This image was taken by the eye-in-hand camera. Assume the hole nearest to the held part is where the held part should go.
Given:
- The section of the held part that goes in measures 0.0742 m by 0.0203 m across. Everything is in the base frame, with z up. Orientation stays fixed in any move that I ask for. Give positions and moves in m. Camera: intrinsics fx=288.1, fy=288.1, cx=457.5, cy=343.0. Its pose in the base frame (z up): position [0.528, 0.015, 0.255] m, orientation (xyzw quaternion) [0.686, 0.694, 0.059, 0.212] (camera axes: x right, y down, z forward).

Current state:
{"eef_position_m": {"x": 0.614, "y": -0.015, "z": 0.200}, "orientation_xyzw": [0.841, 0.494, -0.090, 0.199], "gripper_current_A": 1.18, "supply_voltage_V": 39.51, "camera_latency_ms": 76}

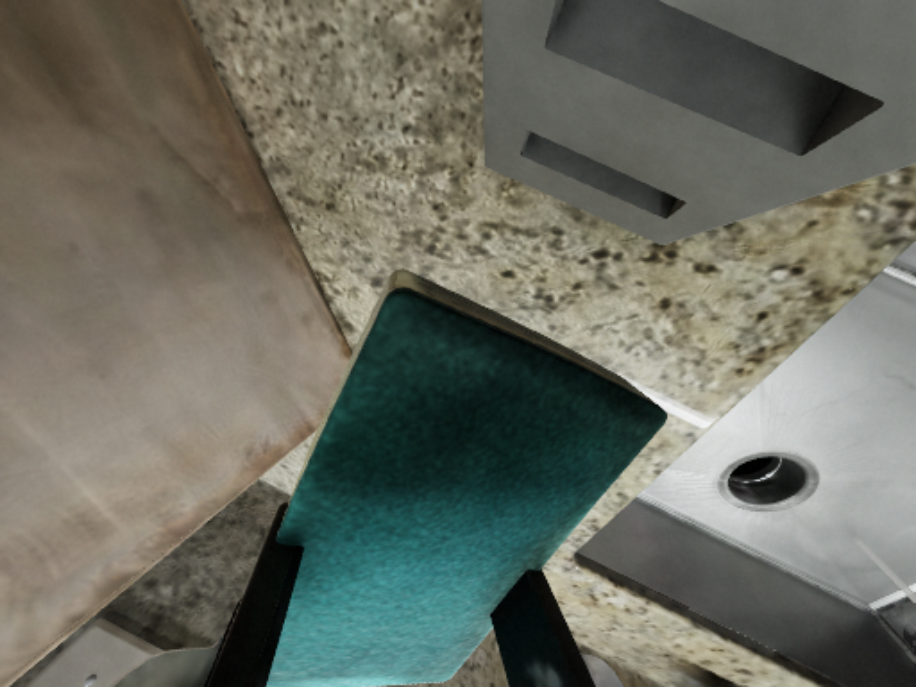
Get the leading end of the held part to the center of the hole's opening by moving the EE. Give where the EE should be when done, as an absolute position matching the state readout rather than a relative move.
{"x": 0.557, "y": 0.016, "z": 0.164}
